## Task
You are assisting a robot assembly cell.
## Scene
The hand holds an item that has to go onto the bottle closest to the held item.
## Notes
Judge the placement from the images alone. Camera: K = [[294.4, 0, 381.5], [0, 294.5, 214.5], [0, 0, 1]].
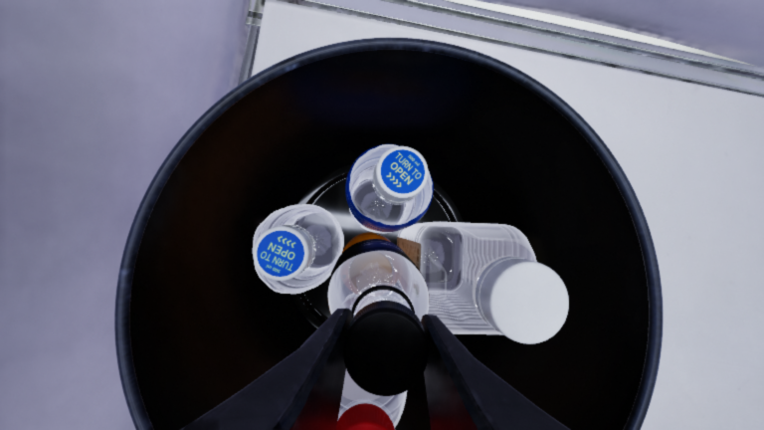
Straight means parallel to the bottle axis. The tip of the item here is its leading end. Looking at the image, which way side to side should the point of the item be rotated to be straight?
Left
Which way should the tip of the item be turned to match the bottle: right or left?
Left
